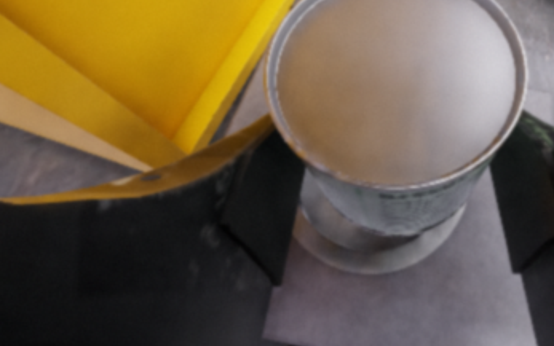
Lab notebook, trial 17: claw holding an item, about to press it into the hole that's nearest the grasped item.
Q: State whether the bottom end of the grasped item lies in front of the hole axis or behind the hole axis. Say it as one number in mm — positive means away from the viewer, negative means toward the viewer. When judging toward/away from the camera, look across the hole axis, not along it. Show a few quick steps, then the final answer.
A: Bottom at (398, 142), hole at (375, 157)
Gap along the axis ≈ 18.4 mm
Pushed straight in, it lands at (394, 155)
Its miss has a component of 5.4 px away from the viewer
Scale that way ≈ 2.33 px/mm
Offset = 5.4 / 2.33 = 2.3 mm
=> 2.3

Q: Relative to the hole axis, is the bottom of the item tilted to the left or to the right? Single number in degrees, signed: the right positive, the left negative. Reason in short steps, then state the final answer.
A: Bottom at (398, 142)
50 mm back along its center line: (397, 81)
If it were straight, that would be at (412, 88)
The difference has a component of 16.9 px to the left
At about 3.46 px/mm, that's 16.9 / 3.46 = 4.9 mm
Its top leans asin(4.9 / 50) = 6° that way, so its bottom points to the right
=> 6
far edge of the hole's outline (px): (390, 85)
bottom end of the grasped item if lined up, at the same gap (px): (376, 144)
